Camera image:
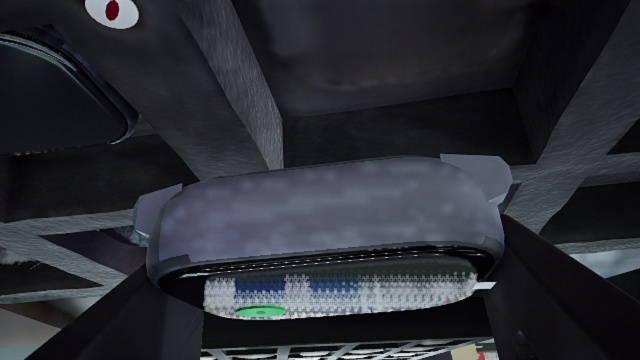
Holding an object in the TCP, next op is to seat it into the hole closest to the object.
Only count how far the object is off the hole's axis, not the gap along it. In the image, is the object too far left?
Yes
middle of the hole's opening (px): [406, 106]
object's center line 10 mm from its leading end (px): [329, 267]
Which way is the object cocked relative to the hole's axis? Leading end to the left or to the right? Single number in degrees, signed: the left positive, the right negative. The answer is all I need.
0
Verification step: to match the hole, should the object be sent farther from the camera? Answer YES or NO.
YES
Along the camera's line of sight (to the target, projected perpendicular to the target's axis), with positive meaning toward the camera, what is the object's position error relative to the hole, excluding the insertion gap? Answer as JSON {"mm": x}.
{"mm": 2.9}
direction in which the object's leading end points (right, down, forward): [-0.04, -0.90, 0.44]
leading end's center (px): [325, 204]
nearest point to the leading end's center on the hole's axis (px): [422, 201]
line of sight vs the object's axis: 67°
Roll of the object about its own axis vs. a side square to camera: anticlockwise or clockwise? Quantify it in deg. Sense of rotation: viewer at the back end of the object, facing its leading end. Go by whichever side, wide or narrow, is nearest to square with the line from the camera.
7° anticlockwise
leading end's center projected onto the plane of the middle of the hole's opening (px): [319, 108]
